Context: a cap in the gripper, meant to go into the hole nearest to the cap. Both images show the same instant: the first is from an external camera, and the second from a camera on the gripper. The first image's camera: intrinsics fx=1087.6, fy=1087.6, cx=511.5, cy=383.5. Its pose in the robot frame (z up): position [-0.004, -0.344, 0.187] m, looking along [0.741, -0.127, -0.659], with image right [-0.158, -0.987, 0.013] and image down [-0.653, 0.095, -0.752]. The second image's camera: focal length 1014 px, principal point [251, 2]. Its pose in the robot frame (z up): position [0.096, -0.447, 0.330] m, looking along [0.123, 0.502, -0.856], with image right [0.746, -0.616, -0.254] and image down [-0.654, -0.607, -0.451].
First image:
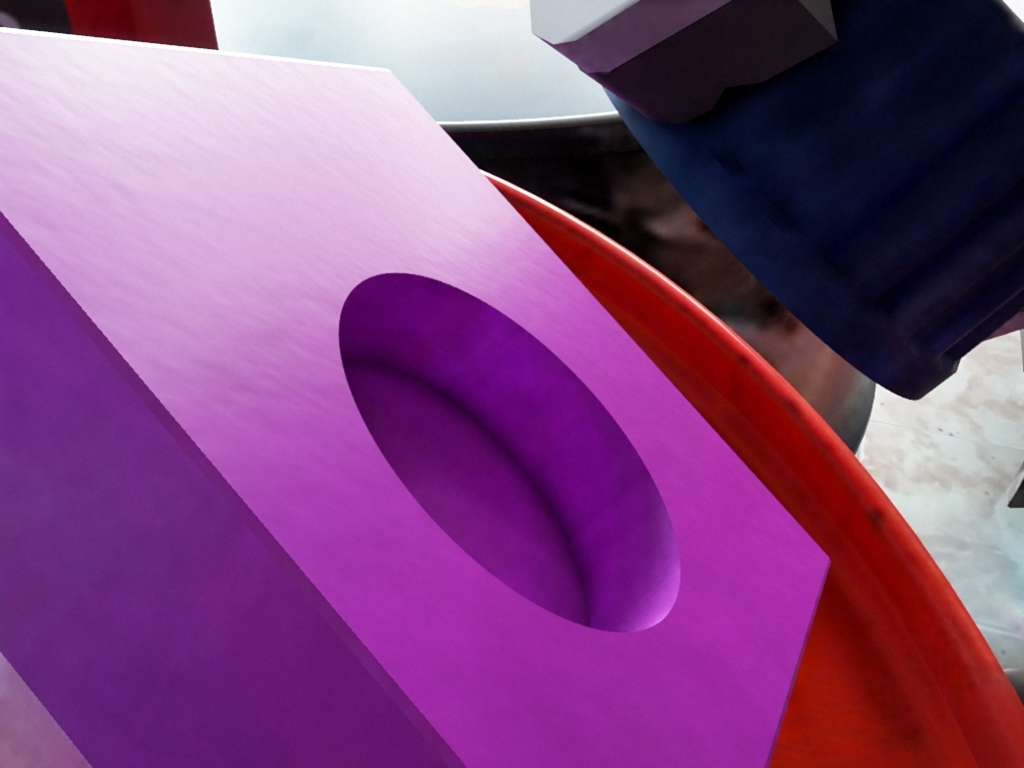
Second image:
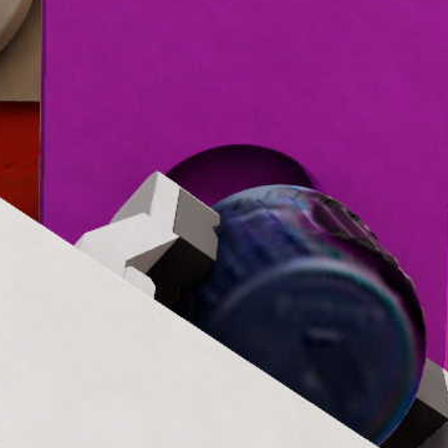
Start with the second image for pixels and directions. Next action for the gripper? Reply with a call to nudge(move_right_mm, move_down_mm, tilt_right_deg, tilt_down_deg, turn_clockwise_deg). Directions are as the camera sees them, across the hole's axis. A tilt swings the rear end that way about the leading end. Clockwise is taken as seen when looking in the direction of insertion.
nudge(-0.3, 0.4, 0, -1, 0)
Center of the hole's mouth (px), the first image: [521, 438]
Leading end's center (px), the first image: [760, 211]
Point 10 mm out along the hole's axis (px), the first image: [581, 383]
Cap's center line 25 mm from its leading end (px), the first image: [967, 24]
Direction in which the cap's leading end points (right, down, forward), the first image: [-0.66, 0.62, 0.41]
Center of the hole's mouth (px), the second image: [236, 251]
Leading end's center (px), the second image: [273, 304]
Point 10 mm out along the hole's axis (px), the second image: [244, 265]
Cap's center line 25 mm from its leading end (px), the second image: [306, 355]
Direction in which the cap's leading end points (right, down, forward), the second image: [-0.21, -0.07, 0.97]
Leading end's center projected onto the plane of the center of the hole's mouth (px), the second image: [237, 250]
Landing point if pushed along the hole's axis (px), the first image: [520, 435]
